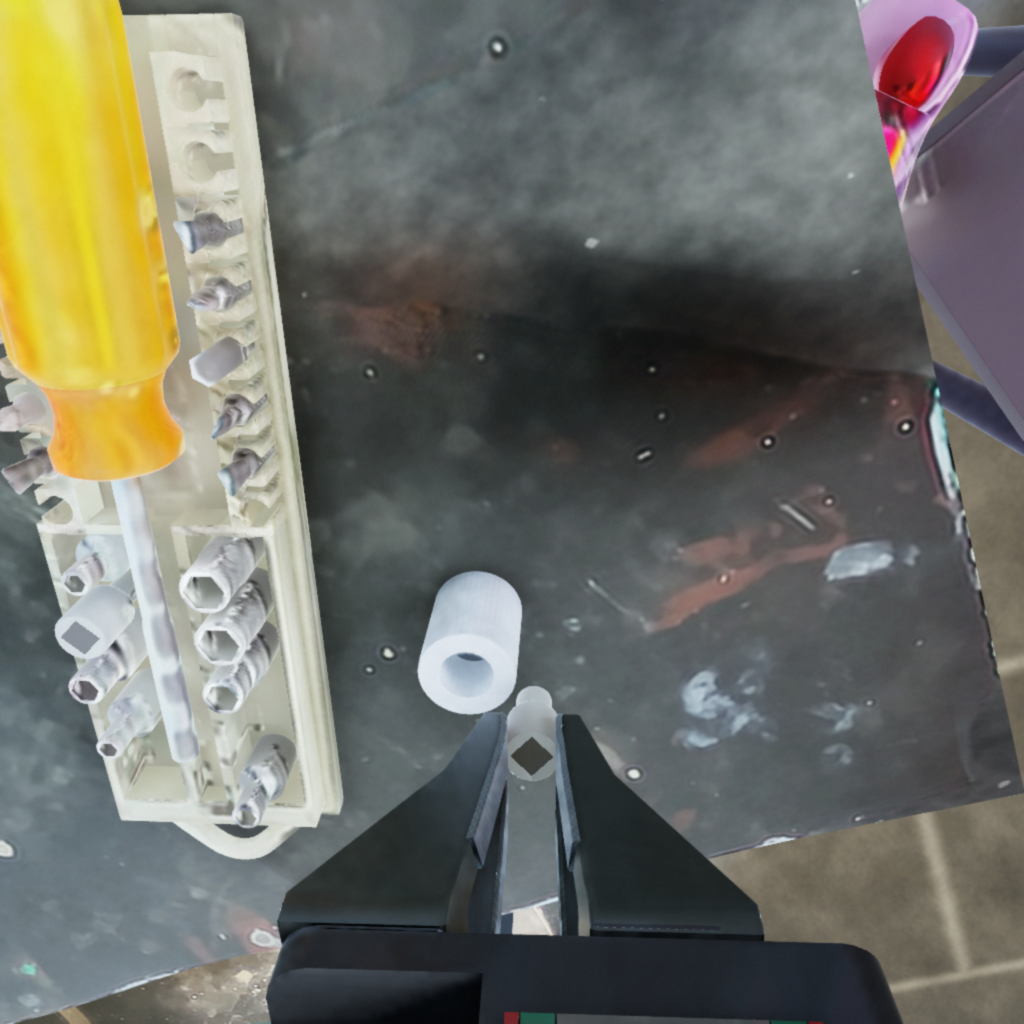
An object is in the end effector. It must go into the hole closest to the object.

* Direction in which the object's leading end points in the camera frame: [0.05, -0.23, 0.97]
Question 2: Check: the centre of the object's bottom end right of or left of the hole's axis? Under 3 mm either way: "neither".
Right
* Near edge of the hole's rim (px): [468, 652]
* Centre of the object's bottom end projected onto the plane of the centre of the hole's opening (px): [534, 691]
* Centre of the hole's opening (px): [466, 675]
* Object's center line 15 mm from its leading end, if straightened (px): [531, 744]
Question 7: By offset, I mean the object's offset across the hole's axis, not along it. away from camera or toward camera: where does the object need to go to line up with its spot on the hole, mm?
toward camera, 3 mm
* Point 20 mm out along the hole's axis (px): [456, 730]
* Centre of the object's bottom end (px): [534, 701]
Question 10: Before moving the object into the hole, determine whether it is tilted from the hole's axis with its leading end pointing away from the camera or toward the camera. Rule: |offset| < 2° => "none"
Away
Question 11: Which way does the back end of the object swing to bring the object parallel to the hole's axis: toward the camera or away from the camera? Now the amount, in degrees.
11.8° away
